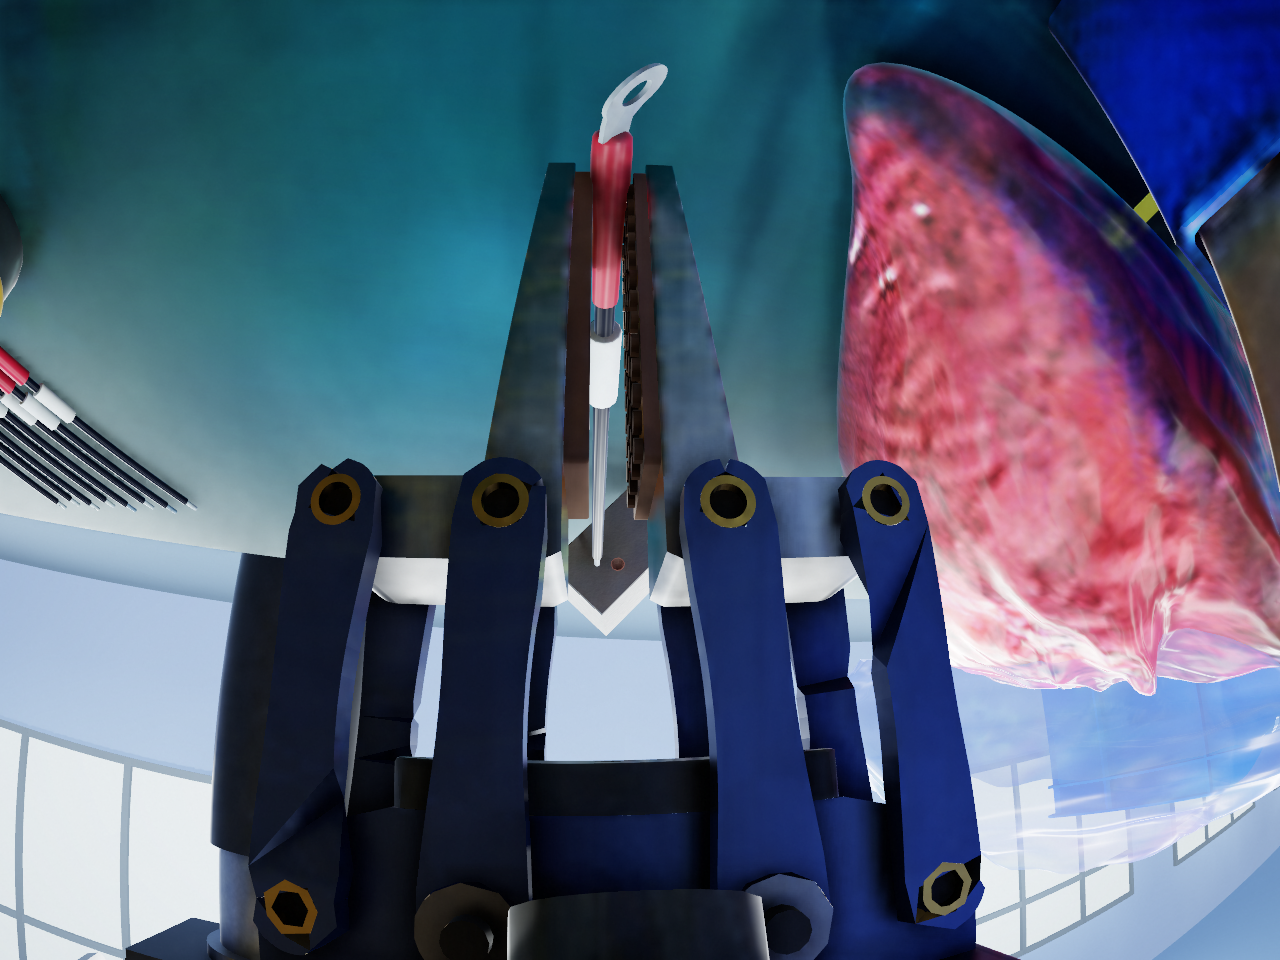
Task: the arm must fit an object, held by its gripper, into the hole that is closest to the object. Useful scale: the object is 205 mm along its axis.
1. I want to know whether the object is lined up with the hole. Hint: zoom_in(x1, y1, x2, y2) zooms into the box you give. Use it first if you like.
zoom_in(530, 490, 630, 590)
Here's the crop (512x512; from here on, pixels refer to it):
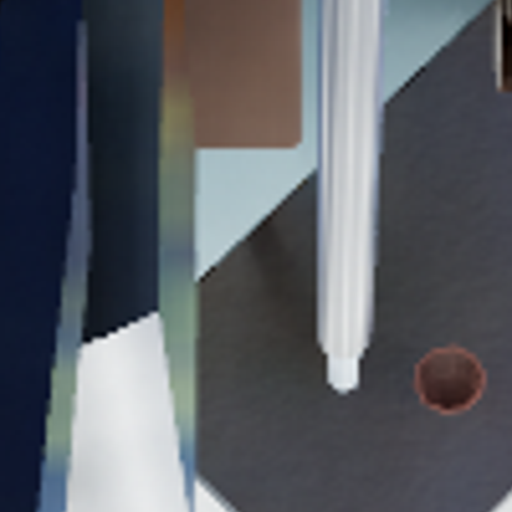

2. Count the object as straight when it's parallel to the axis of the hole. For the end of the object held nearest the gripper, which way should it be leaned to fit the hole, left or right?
left

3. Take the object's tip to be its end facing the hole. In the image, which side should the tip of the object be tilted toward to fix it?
Right
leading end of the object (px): [343, 377]
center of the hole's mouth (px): [449, 379]
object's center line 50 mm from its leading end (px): [349, 122]
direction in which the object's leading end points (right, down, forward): [-0.07, 0.45, 0.89]
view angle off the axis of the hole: 19°
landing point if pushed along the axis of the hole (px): [344, 384]
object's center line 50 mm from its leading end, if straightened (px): [298, 123]
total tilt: 4°
